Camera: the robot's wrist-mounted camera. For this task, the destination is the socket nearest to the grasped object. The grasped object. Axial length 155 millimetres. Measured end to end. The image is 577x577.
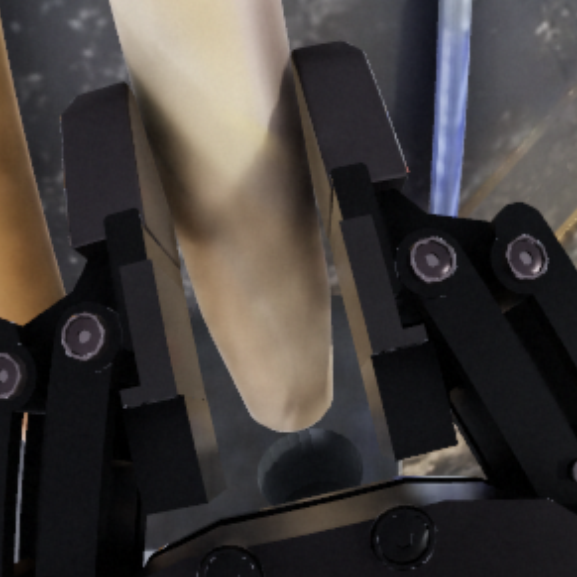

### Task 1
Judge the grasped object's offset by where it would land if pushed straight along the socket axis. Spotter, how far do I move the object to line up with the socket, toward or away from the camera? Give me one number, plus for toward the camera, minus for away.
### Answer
+2.2 mm
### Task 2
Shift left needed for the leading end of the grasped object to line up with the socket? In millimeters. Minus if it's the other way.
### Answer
-0.2
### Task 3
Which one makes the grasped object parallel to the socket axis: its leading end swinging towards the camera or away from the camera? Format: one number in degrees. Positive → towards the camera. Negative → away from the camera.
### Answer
-1
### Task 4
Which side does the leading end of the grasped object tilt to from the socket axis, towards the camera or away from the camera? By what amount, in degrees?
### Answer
Towards, 1°
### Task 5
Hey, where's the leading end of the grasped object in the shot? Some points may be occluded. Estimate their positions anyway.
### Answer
(292, 406)
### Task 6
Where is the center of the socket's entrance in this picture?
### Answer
(309, 470)
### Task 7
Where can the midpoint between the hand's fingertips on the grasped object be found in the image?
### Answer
(215, 86)
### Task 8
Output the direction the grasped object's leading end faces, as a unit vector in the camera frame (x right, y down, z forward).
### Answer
[0.16, 0.71, 0.69]
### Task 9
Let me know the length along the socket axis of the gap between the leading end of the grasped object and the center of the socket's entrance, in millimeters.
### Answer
19.0 mm
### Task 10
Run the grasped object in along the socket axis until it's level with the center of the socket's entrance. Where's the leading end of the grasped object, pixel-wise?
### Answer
(306, 462)
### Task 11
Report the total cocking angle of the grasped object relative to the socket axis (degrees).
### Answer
1°
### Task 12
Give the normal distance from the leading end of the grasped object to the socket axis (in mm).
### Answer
2.2 mm
